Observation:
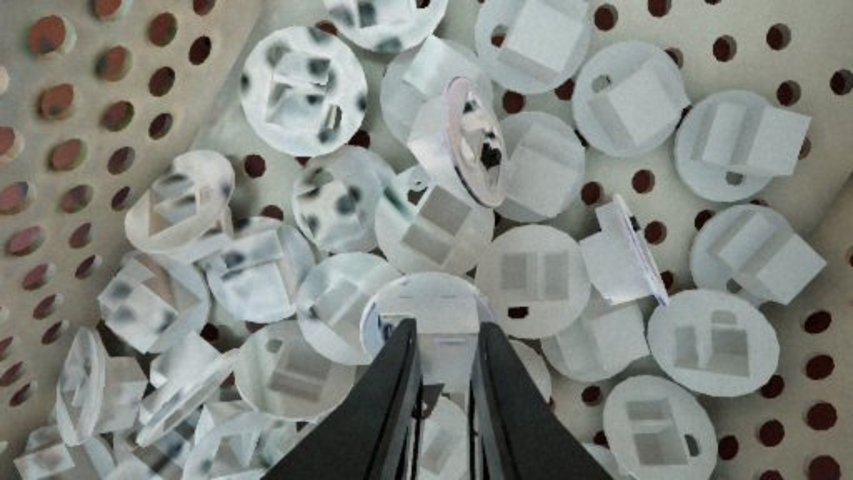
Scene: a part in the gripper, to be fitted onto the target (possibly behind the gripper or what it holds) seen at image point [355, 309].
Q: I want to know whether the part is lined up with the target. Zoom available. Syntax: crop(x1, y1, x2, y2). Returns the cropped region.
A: crop(230, 110, 600, 480)
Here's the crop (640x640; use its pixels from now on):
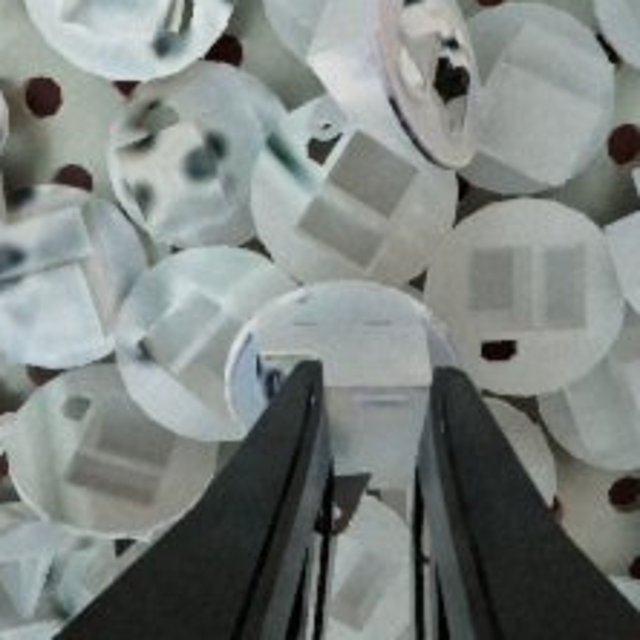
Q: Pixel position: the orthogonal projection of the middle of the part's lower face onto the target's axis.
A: (201,379)
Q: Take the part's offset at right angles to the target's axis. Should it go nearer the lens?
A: No
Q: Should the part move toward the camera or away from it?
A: away
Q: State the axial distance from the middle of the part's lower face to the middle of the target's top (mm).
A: 16 mm
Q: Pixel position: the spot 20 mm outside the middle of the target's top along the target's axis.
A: (197,388)
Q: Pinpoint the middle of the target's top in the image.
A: (217,345)
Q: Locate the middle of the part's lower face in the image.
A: (343,376)
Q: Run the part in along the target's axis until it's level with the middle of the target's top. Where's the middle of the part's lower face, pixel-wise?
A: (340,342)
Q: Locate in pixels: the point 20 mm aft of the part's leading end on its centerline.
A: (346,475)
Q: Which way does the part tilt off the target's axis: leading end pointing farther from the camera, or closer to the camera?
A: closer
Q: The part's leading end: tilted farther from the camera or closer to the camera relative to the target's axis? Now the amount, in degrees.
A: closer, 16°
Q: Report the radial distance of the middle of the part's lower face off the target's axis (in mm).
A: 20 mm
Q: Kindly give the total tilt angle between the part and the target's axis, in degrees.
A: 16°
